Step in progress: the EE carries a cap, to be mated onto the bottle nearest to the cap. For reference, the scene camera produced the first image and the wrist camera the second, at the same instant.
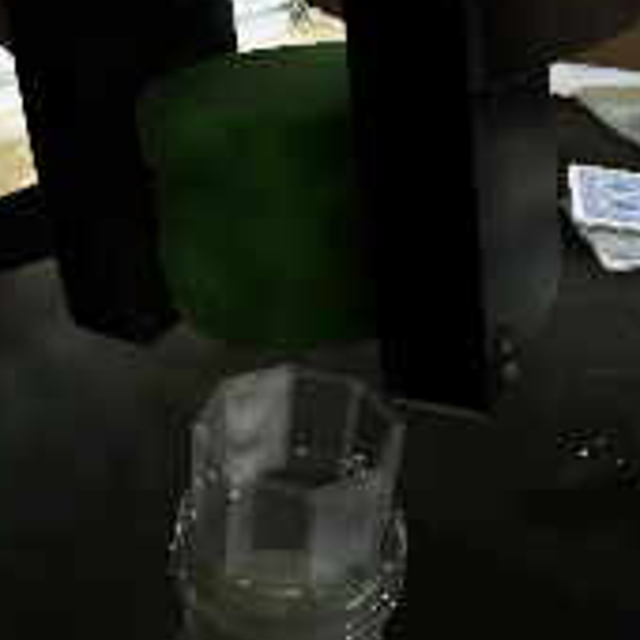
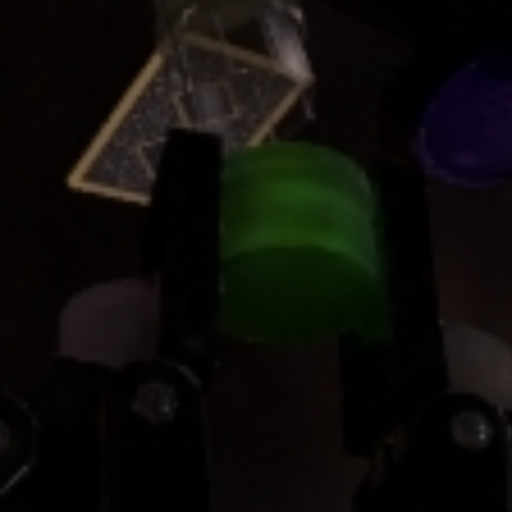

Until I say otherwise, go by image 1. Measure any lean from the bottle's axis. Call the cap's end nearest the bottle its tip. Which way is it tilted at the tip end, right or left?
right

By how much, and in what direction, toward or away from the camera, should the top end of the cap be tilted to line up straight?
2° toward the camera
